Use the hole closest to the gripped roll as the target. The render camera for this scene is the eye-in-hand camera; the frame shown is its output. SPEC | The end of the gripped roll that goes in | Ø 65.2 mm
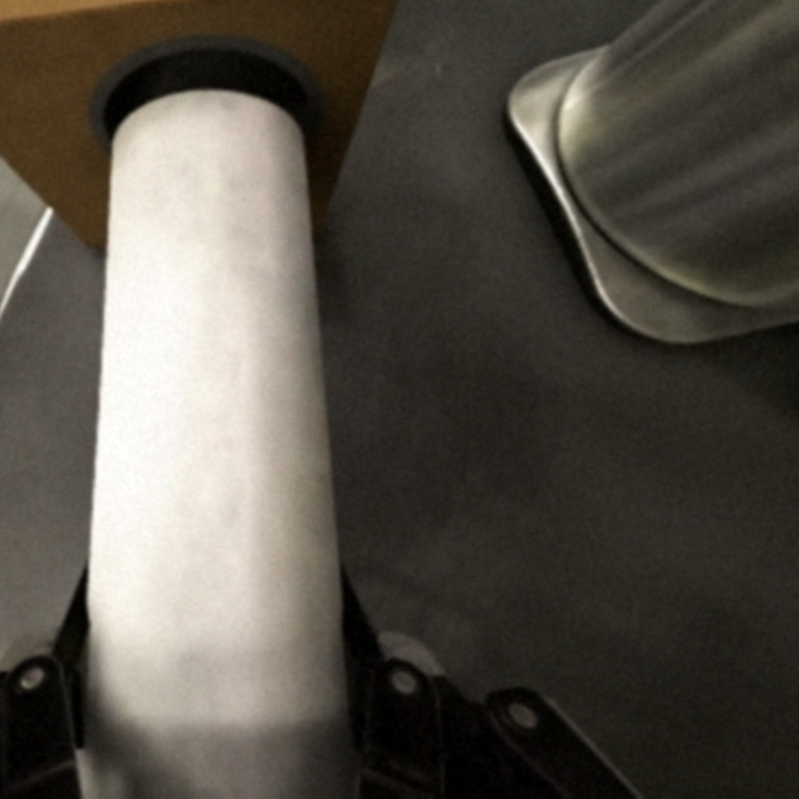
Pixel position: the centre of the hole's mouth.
[205, 127]
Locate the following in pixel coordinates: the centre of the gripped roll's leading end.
[207, 153]
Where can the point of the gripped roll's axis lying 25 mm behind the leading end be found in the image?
[208, 219]
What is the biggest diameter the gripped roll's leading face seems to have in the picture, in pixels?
190 px
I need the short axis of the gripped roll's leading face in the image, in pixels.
109 px
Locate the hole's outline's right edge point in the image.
[307, 122]
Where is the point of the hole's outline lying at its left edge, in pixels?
[104, 132]
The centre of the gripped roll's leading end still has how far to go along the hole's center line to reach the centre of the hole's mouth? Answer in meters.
0.0085 m
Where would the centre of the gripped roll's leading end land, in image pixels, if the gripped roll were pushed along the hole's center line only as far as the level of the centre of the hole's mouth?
[206, 132]
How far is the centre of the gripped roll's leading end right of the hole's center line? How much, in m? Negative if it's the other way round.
0.0004
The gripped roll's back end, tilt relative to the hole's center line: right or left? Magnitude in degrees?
Left, 1 deg
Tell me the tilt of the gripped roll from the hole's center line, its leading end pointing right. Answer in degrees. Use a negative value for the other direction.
1
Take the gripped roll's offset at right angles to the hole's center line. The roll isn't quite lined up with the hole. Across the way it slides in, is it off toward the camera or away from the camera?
away
